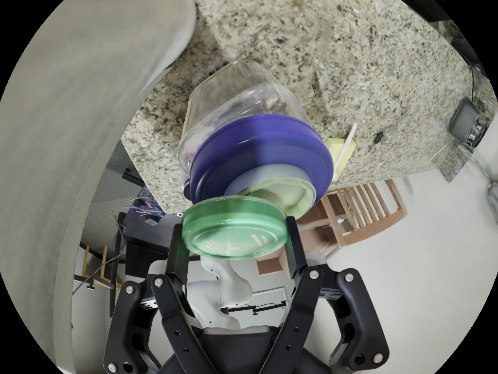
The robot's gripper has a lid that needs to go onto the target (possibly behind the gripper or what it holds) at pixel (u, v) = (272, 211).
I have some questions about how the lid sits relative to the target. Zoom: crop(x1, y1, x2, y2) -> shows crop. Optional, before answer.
crop(60, 30, 350, 320)
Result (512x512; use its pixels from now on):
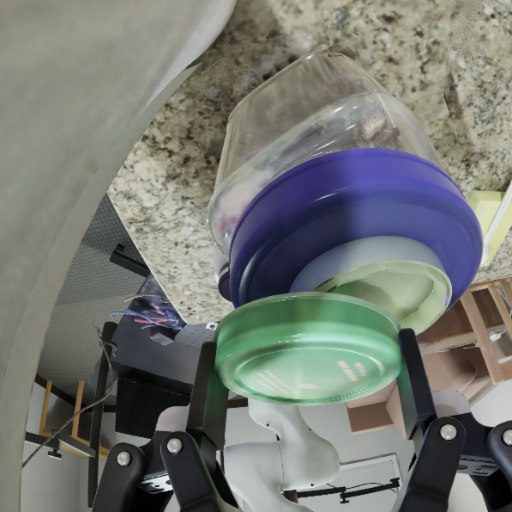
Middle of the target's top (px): [375, 320]
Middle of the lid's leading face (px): [308, 346]
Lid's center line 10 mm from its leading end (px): [309, 369]
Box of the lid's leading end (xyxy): [214, 290, 401, 379]
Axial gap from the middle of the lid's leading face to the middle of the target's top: 5.8 mm
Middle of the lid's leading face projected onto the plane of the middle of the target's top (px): [306, 333]
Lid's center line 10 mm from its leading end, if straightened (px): [311, 369]
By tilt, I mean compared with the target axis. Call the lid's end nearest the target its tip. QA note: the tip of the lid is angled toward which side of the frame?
Right
